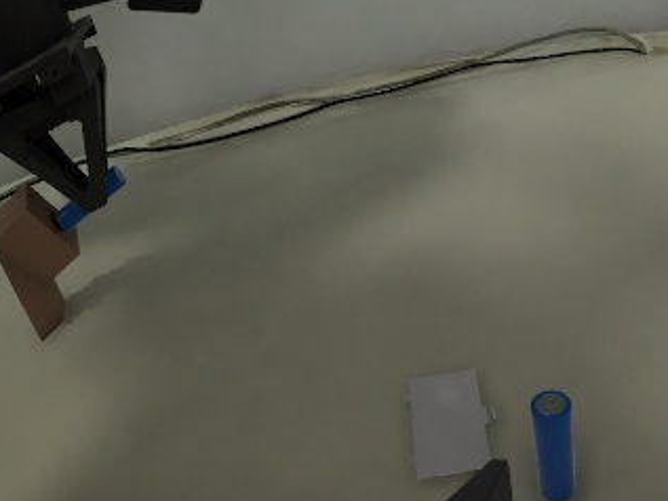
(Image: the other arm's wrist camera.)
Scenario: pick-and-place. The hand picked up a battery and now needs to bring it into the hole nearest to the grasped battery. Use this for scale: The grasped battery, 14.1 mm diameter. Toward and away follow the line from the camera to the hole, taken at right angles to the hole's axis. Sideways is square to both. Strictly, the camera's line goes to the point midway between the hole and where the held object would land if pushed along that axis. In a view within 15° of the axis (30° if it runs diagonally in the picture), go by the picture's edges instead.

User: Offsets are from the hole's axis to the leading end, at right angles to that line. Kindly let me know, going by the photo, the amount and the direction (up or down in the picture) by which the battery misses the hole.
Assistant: Down, 2.6 mm
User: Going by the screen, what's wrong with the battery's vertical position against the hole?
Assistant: It's low
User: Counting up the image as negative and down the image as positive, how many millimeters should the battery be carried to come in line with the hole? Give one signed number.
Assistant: -2.6 mm
